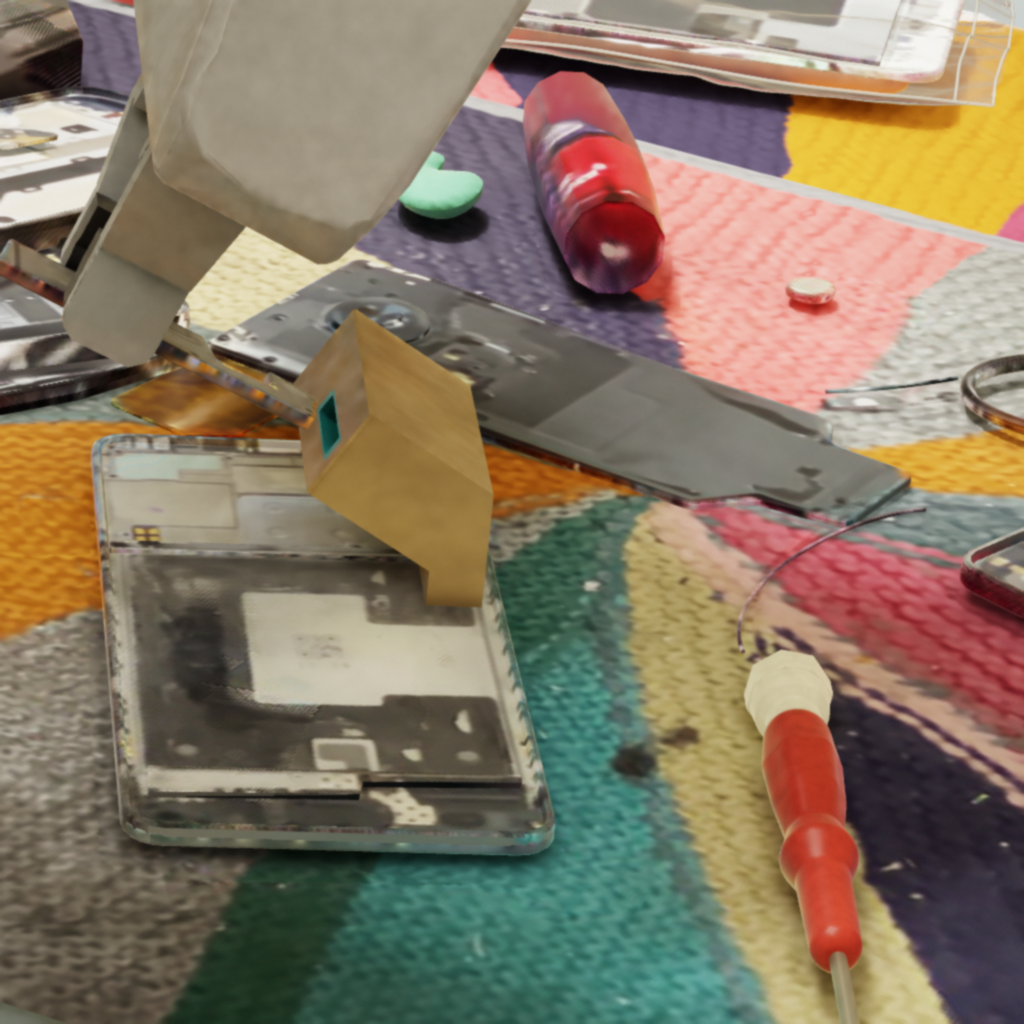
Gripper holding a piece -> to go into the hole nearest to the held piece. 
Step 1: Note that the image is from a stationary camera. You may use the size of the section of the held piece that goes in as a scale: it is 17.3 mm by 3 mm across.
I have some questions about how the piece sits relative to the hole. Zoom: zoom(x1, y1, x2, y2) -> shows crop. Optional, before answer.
zoom(110, 260, 410, 560)
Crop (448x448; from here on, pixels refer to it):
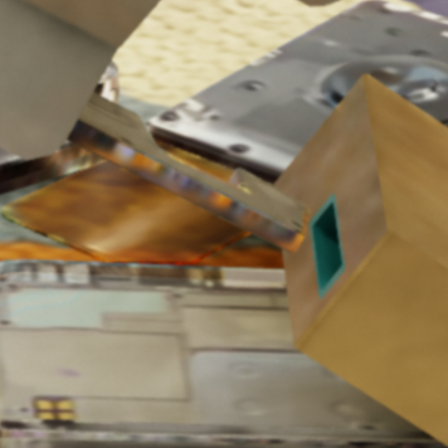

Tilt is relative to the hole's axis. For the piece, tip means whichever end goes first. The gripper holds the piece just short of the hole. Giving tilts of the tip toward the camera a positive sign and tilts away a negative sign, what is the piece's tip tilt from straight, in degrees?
+7°

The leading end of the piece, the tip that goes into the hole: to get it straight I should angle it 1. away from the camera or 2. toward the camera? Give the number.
1

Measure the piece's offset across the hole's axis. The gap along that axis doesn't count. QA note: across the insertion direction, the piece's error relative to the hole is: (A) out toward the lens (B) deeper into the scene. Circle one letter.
A

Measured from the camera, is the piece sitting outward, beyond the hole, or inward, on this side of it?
Inward

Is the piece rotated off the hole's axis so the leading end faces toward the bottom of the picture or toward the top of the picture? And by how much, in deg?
Up, 6 degrees

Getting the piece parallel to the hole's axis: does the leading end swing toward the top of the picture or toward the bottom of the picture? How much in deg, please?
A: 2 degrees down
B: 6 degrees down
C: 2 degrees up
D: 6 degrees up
B

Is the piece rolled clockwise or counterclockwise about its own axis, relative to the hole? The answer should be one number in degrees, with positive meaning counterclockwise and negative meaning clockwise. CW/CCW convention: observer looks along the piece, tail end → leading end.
7

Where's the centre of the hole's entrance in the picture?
(327, 245)

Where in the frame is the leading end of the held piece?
(308, 232)

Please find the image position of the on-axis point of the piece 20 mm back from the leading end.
(167, 160)

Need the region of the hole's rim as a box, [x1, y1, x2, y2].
[312, 200, 342, 291]

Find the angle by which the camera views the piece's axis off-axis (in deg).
79 degrees

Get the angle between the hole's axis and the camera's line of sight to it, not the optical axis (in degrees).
72 degrees

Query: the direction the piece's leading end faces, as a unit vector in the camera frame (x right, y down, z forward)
[0.86, 0.45, 0.23]

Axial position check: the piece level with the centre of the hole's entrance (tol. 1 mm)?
No

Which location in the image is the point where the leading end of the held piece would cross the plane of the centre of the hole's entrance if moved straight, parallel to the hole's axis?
(336, 251)

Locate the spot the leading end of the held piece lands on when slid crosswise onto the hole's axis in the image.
(298, 226)

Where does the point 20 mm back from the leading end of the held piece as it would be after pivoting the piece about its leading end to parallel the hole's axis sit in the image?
(178, 148)
